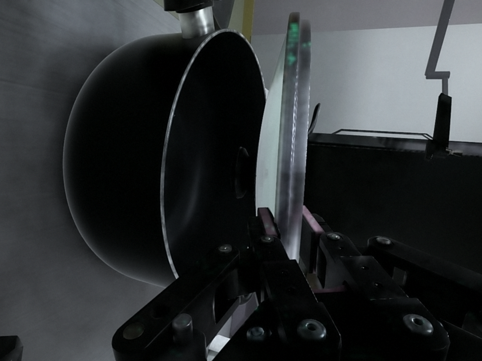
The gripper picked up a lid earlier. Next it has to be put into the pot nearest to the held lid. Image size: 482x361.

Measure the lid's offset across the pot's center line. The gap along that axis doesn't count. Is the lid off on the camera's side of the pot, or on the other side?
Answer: the camera's side
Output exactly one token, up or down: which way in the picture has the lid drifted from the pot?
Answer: down
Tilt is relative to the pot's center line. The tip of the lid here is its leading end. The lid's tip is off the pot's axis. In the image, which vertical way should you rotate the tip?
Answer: Up
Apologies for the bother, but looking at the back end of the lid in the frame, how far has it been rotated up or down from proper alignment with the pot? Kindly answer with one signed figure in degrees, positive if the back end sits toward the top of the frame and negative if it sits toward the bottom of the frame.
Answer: +3.4°
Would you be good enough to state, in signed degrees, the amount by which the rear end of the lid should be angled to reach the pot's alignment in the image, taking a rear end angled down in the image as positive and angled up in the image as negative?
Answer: +3.4°
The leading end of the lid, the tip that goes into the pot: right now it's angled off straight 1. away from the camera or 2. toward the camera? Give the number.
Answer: 2
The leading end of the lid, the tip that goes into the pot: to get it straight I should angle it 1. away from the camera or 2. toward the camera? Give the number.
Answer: 1
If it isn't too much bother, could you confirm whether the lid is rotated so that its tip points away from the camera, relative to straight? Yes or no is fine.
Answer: No
